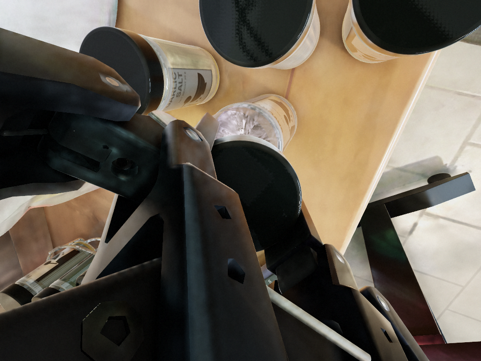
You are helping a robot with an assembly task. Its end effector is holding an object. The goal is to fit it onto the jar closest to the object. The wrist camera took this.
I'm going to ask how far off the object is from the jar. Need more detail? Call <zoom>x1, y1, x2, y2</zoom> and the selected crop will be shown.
<zoom>170, 30, 410, 270</zoom>
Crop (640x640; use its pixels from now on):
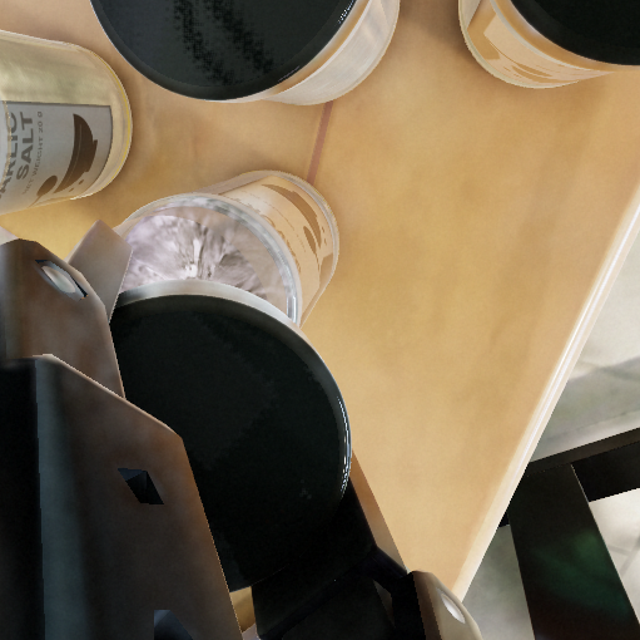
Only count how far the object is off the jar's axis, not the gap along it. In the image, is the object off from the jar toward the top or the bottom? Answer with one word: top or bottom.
bottom
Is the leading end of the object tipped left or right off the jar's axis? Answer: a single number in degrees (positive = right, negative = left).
-19
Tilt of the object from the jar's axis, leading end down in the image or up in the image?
down
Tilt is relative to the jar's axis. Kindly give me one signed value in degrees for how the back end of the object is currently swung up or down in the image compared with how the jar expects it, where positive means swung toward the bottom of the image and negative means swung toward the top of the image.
-3°
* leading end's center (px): (185, 428)
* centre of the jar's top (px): (189, 308)
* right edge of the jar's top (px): (296, 317)
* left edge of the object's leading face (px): (36, 425)
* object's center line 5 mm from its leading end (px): (185, 441)
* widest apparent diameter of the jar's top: 216 px
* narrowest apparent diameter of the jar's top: 196 px
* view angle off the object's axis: 23°
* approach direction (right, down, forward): [0.32, -0.38, 0.87]
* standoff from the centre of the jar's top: 37.7 mm
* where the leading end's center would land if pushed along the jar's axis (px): (245, 350)
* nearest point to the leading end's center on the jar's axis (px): (111, 371)
